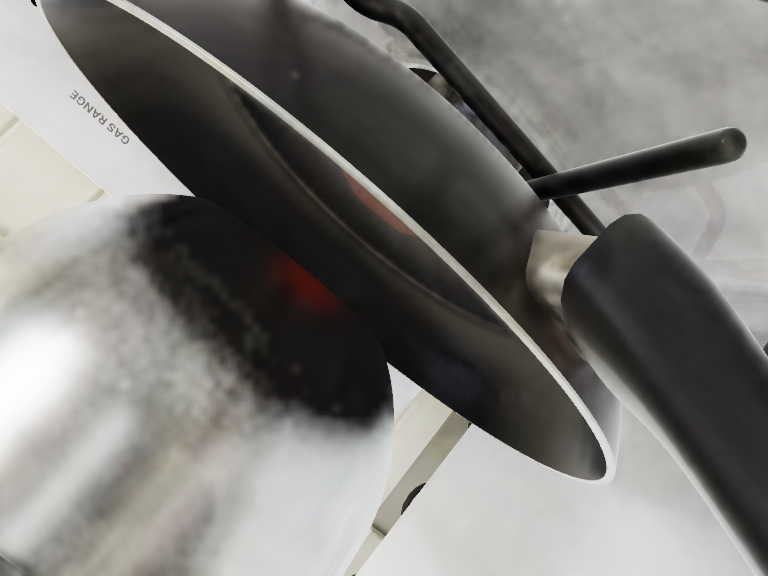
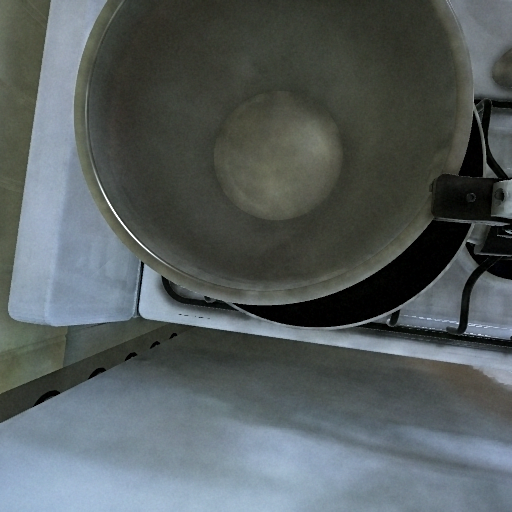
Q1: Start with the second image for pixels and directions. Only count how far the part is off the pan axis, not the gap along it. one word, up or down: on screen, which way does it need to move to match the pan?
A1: down
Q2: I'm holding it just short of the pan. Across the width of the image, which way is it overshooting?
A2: To the left.
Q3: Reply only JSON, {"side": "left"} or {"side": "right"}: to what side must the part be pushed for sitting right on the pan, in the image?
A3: {"side": "right"}
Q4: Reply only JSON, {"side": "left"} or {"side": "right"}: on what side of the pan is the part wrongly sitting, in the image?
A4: {"side": "left"}
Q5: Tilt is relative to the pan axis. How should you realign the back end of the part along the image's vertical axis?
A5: Tilt it up
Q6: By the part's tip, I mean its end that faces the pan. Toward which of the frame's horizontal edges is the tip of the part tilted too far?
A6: Toward the top edge
